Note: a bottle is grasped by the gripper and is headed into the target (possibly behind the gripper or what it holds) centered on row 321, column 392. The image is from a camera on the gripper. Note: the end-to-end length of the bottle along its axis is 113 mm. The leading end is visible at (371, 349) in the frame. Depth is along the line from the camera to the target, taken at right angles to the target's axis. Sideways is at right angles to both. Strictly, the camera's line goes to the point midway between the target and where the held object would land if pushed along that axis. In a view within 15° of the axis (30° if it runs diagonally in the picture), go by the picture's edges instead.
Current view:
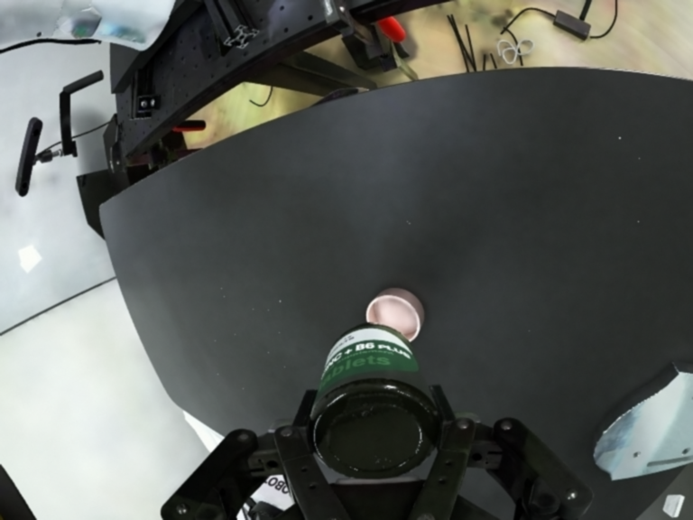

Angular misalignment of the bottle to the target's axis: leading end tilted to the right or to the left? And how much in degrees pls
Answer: 14° left
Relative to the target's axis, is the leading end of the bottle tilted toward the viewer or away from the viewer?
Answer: away
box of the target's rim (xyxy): [368, 298, 417, 343]
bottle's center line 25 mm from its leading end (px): (371, 363)
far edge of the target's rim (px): (380, 337)
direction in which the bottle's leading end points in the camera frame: [0.06, -0.10, 0.99]
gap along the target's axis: 47.3 mm
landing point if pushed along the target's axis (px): (391, 321)
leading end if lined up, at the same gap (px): (371, 350)
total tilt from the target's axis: 29°
